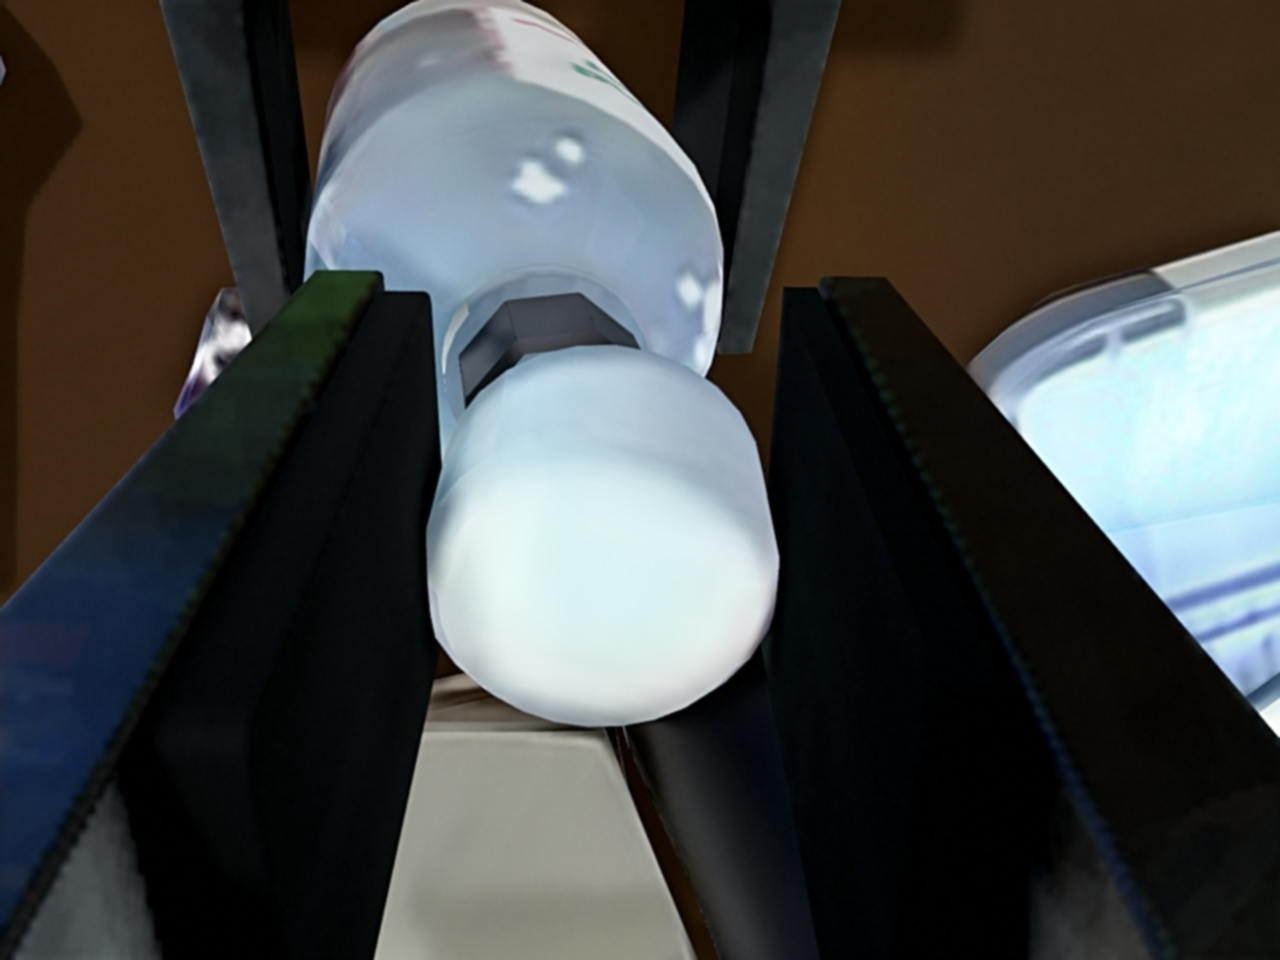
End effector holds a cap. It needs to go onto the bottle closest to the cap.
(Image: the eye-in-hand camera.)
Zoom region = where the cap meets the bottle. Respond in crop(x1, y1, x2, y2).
crop(300, 160, 880, 740)
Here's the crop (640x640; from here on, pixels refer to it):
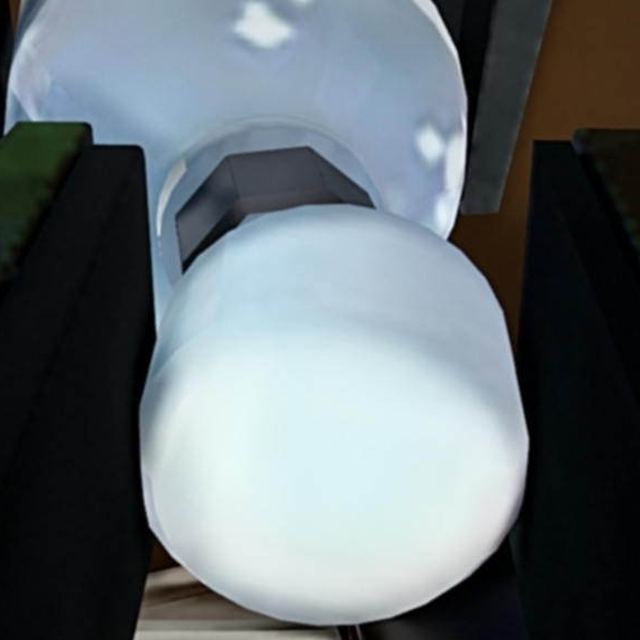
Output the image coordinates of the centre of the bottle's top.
[291, 290]
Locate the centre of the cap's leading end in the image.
[333, 365]
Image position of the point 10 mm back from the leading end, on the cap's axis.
[331, 459]
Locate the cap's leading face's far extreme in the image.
[378, 502]
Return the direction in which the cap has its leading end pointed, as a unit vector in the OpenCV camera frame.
[-0.01, -0.51, 0.86]
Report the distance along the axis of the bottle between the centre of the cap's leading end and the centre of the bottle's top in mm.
20.3 mm
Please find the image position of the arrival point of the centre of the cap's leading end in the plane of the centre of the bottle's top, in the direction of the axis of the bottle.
[287, 234]
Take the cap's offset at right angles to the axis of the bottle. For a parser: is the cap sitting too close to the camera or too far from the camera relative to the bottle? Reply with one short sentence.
It is too close to the camera.
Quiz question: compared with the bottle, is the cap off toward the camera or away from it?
Toward it
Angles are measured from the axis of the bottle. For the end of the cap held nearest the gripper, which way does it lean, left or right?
left
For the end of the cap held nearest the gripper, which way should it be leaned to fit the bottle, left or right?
right
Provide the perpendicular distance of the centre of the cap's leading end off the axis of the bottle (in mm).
4.8
